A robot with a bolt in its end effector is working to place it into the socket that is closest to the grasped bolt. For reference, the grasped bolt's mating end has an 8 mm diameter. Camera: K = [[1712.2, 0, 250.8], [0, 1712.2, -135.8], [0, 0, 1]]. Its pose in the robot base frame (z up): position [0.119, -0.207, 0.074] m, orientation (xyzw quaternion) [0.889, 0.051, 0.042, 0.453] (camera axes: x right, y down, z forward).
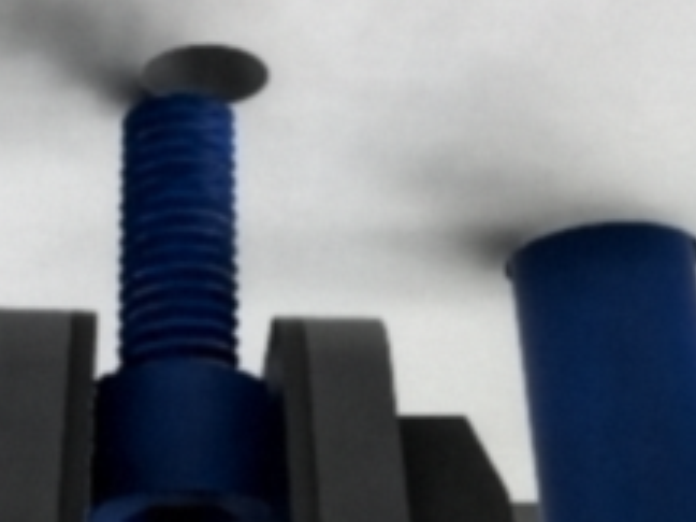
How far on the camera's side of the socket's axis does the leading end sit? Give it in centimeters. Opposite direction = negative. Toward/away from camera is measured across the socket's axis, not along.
-0.29
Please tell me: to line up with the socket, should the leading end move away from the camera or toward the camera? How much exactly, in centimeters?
0.29 cm toward
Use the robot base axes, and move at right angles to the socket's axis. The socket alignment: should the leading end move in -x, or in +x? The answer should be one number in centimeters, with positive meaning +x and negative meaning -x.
0.16
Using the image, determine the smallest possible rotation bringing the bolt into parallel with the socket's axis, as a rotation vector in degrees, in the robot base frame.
[1, 0, 0]
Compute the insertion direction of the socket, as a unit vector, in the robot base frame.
[0.00, 0.00, -1.00]
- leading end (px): (178, 117)
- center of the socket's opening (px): (204, 77)
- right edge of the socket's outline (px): (267, 77)
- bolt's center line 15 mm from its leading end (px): (178, 318)
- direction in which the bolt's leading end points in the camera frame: [-0.03, -0.80, 0.59]
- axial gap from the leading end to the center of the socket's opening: 0.16 cm
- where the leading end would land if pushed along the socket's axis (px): (178, 97)
